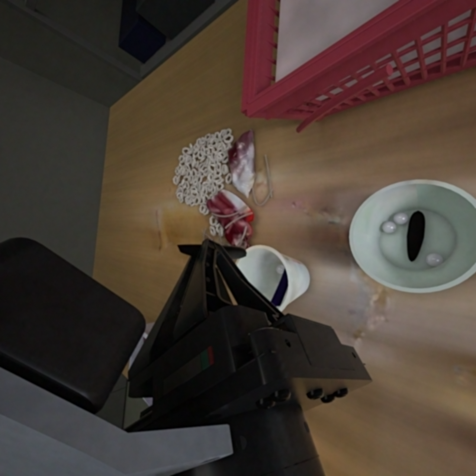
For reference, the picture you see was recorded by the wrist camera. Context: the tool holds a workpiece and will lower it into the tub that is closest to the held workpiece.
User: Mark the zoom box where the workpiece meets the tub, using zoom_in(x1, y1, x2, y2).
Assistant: zoom_in(170, 160, 380, 370)
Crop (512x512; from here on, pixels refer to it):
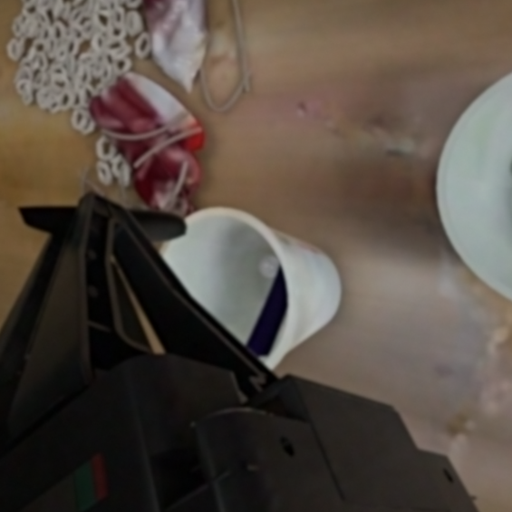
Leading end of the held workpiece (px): (181, 229)
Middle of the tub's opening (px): (216, 295)
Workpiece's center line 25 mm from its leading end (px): (139, 226)
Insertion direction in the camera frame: [0.65, 0.08, 0.75]
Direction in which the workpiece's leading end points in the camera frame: [0.58, 0.09, 0.81]
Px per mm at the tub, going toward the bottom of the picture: 2.4
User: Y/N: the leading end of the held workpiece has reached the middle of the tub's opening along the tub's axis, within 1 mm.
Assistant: No
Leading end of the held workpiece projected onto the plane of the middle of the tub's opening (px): (239, 231)
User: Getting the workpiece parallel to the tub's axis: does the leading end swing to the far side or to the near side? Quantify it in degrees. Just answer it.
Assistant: 6° to the near side
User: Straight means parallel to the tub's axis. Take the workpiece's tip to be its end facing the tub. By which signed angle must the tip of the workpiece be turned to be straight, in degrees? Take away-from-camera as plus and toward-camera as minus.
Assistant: -6°
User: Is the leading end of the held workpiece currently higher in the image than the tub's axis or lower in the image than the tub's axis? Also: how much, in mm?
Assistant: 26.0 mm higher
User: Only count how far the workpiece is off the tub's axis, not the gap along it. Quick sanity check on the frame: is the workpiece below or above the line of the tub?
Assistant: Above
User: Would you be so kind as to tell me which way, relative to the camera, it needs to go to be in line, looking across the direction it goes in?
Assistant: Away from the camera
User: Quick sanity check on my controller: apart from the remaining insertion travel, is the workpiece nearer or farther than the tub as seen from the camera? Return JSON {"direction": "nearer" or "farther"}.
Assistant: {"direction": "nearer"}
